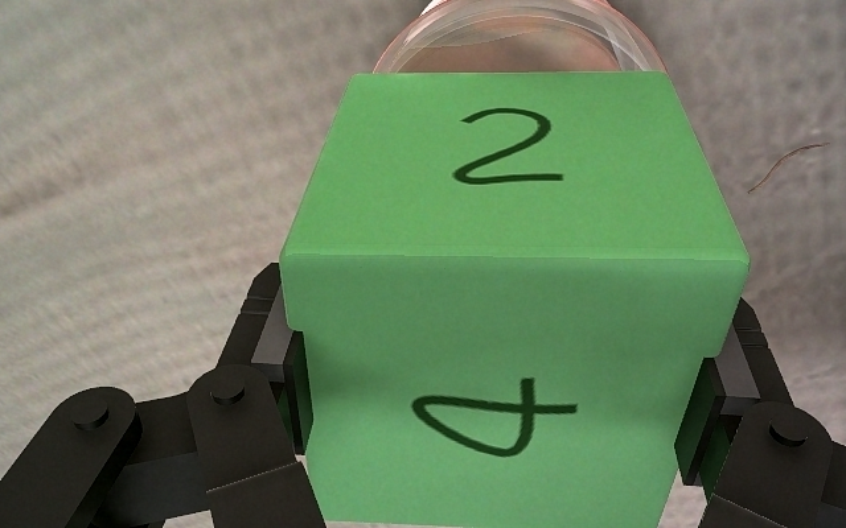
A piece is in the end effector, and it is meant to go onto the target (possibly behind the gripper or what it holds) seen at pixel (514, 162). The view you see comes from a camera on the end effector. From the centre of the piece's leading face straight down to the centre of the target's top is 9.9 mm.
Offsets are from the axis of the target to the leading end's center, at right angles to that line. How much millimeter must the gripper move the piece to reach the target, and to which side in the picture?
5 mm to the right
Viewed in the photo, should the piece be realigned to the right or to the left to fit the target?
Right
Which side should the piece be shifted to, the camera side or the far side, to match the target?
The camera side, 7 mm.
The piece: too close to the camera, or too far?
Too far
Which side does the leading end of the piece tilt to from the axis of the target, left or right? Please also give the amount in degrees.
left, 0.7 deg
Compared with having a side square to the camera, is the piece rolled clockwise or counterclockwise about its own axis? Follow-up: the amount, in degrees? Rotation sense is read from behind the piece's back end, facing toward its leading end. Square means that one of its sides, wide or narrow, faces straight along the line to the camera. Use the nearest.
clockwise, 3.3 deg
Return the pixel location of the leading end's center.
(494,205)
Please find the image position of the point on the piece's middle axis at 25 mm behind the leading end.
(494,266)
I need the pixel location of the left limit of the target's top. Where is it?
(358,162)
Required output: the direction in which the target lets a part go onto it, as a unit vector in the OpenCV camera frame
[0.09, -0.62, 0.78]
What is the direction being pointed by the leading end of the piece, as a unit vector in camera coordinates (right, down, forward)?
[0.08, -0.61, 0.79]
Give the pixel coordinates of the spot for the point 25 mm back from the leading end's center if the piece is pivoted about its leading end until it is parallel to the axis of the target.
(492,268)
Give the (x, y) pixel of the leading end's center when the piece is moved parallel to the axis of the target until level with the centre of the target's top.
(495,184)
